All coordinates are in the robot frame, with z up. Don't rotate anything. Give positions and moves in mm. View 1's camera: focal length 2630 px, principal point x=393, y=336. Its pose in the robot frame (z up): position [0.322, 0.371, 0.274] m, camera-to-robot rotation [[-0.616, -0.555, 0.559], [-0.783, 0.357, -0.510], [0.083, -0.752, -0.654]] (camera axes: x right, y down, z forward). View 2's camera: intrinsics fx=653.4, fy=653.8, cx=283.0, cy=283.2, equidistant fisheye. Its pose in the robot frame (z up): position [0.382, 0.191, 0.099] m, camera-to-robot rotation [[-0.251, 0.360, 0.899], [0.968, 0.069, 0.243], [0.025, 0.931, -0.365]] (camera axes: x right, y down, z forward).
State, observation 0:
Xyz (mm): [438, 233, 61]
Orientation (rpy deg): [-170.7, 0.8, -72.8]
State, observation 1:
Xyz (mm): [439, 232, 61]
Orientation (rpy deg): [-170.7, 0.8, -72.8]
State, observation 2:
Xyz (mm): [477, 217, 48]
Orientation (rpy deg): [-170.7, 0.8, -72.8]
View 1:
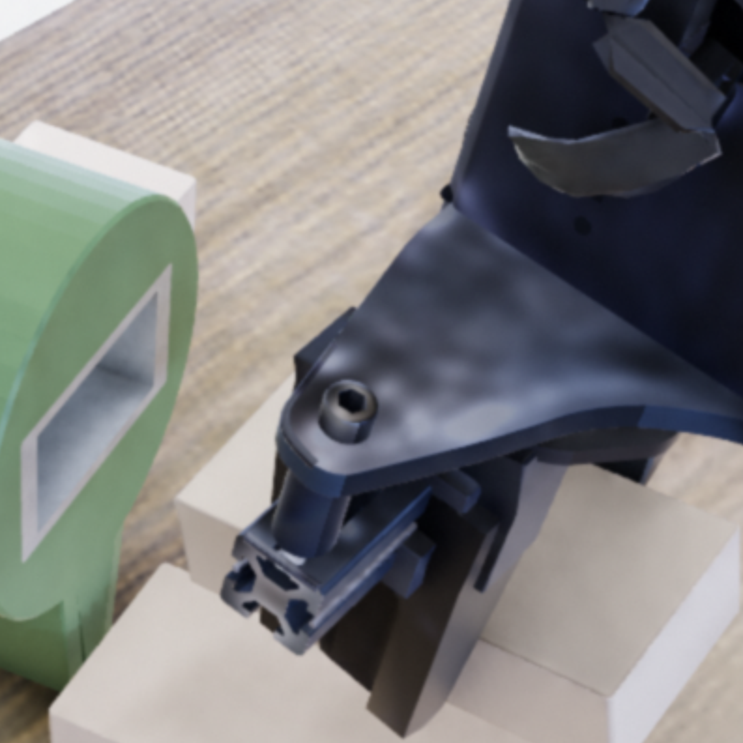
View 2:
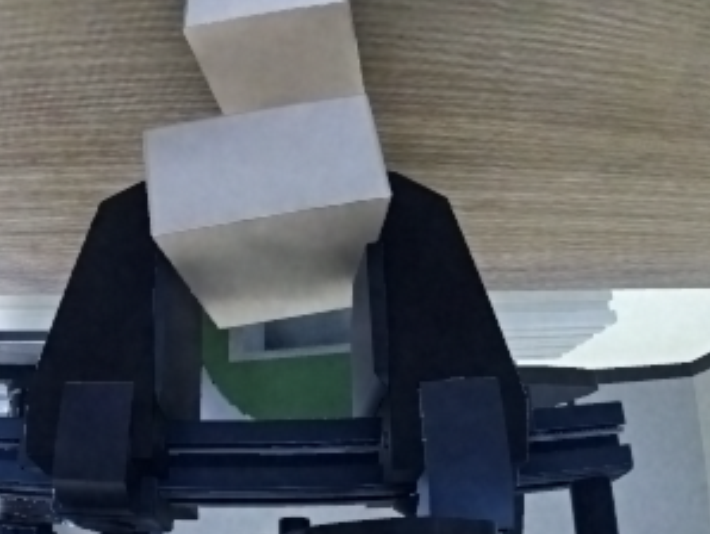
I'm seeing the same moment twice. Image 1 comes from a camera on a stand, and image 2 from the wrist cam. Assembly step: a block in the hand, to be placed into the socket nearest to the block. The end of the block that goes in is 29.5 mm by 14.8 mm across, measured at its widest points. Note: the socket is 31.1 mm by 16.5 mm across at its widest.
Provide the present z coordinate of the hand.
48
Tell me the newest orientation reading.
[-170.7, 0.8, -72.8]
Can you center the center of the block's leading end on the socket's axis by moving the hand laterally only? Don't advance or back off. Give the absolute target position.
[477, 217, 48]
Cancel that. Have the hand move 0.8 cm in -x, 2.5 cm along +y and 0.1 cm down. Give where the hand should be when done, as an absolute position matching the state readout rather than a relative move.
[469, 242, 47]
